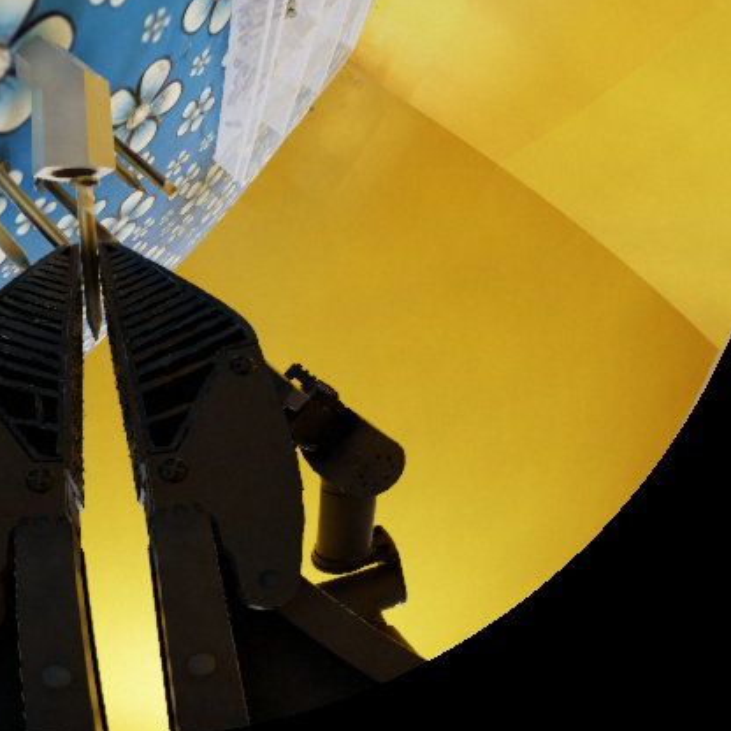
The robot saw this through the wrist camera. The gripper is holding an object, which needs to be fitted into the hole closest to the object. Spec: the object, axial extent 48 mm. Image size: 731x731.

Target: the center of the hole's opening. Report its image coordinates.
(73,173)
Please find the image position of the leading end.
(83,176)
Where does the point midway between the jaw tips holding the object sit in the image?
(88,251)
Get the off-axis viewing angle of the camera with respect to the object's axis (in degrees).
88
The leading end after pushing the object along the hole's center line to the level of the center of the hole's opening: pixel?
(83,171)
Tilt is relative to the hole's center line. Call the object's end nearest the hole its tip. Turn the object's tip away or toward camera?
away
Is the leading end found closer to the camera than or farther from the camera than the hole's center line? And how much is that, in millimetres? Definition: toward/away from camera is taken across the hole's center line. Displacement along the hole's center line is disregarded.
Can't tell exactly from this view: probably between 8 mm closer and 2 mm farther. A closer look or another angle would help.
